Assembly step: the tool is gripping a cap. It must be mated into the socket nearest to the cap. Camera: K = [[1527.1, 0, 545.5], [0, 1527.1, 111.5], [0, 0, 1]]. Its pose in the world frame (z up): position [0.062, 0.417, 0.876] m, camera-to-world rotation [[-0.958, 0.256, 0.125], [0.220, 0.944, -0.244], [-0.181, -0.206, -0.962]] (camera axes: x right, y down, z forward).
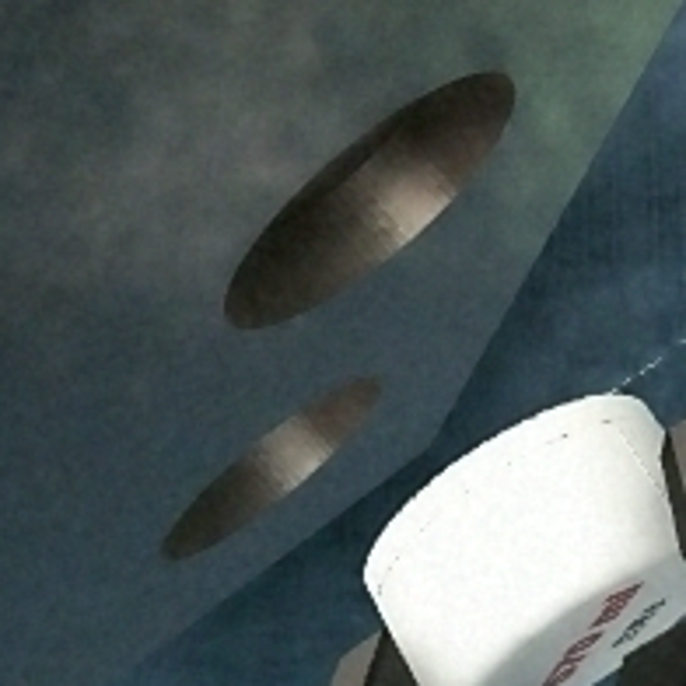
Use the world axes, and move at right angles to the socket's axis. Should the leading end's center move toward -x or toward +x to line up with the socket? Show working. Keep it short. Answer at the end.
Move to the right ≈ 8.6 mm, along [-0.87, -0.48, -0.15]
Move further from the camera ≈ -9.2 mm, along [0.13, 0.07, -0.99]
x: 8.6 × -0.87 + -9.2 × 0.13 = -8.7 mm
Final answer: -x
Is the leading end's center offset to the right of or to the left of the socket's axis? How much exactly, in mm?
Left, 8.6 mm
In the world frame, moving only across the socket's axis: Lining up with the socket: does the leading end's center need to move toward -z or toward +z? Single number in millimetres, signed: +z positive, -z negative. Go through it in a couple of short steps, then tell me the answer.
Move to the right ≈ 8.6 mm, along [-0.87, -0.48, -0.15]
Move further from the camera ≈ -9.2 mm, along [0.13, 0.07, -0.99]
z: 8.6 × -0.15 + -9.2 × -0.99 = 7.8 mm
Final answer: +7.8
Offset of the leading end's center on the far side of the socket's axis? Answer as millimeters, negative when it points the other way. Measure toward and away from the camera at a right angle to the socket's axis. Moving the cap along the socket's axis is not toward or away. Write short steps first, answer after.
Leading end at (507, 493), socket at (375, 203)
Gap along the axis ≈ 29.1 mm
Pushed straight in, it lands at (328, 278)
Its miss has a component of 26.4 px further from the camera
Scale that way ≈ 2.87 px/mm
Offset = 26.4 / 2.87 = 9.2 mm
Final answer: +9.2
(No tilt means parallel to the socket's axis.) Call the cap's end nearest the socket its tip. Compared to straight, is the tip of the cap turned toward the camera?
No
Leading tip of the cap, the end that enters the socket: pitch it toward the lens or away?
Toward the lens
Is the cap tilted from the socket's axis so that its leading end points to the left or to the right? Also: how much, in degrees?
Right, 8°
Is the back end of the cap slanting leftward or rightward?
It slants leftward.
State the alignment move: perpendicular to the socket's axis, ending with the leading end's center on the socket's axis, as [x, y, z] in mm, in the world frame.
[-8.6, -4.7, 7.8]
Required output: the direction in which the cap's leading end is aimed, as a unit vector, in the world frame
[0.38, -0.89, -0.25]
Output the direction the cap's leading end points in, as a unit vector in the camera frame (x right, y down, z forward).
[-0.51, -0.69, 0.51]
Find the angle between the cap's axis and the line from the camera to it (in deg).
70°
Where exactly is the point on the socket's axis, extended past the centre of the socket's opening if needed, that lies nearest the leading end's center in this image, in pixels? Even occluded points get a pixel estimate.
(567, 425)
